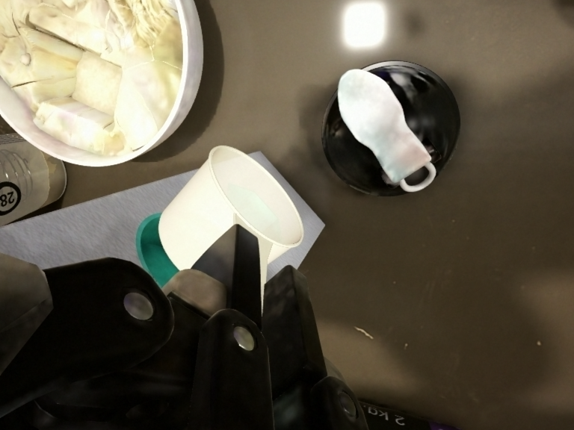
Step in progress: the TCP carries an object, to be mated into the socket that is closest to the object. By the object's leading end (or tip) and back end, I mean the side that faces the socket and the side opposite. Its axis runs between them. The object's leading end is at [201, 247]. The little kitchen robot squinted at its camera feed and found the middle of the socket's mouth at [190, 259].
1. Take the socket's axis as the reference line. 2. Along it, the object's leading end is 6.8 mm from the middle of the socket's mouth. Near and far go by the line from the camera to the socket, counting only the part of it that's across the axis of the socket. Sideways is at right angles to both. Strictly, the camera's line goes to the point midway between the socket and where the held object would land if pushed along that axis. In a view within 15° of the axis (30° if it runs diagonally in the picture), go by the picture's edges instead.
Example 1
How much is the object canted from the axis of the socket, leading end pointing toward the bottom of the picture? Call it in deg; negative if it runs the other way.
-1

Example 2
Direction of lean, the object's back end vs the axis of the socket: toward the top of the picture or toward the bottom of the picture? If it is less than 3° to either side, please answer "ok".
ok

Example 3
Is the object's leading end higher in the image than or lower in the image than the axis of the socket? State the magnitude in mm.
higher, 0.4 mm

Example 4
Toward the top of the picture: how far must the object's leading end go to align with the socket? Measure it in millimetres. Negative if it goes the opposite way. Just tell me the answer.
-0.4

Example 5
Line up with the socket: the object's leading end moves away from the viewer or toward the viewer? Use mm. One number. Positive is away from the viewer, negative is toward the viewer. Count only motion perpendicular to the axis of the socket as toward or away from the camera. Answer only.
-1.9

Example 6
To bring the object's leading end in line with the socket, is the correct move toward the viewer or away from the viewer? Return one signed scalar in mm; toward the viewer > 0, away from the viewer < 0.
1.9

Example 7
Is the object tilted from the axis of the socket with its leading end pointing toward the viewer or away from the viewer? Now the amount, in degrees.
toward, 1°

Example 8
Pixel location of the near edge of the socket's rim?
[162, 286]

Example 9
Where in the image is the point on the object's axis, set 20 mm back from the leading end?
[232, 219]

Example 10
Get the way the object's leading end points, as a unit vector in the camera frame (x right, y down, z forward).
[-0.71, 0.60, 0.37]

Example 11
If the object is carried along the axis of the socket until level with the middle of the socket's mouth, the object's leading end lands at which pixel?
[192, 256]
